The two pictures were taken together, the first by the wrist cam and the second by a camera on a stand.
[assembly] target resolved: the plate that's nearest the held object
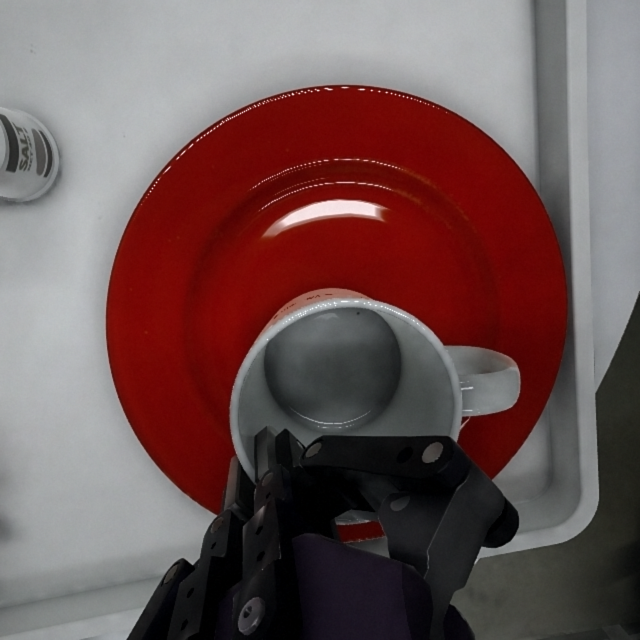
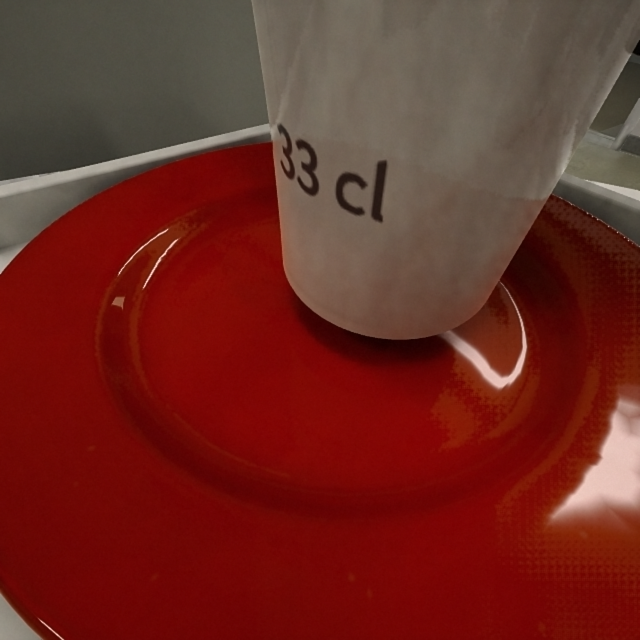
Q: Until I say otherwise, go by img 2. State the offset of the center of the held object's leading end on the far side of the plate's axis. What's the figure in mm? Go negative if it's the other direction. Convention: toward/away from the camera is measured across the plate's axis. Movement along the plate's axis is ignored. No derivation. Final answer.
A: -3.7
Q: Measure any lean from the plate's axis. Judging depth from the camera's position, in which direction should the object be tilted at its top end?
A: Away from the camera's position
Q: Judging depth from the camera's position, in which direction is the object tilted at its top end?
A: Toward the camera's position
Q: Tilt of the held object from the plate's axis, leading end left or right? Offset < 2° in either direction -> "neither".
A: neither
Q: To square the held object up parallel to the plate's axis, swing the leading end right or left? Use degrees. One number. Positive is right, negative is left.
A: -1.3
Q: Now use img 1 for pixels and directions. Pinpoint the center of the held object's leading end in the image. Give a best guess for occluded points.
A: (332, 362)
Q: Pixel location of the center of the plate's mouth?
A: (363, 327)
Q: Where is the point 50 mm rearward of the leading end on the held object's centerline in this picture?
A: (337, 384)
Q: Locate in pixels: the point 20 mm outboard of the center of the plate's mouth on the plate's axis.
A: (370, 336)
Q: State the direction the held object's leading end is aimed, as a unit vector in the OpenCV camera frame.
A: [-0.02, -0.10, 0.99]
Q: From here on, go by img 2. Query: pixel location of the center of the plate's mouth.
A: (324, 254)
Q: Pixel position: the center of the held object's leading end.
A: (387, 252)
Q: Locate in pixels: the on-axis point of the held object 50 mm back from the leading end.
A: (413, 117)
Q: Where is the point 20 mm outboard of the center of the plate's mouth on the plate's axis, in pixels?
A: (326, 209)
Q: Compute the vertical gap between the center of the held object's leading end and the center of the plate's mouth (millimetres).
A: 6.7 mm
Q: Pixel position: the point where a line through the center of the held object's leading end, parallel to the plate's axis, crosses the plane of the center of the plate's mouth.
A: (384, 266)
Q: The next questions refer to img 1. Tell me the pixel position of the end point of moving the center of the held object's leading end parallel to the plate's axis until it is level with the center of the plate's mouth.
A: (330, 359)
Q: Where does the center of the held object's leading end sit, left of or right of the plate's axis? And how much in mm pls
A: Left, 18.0 mm
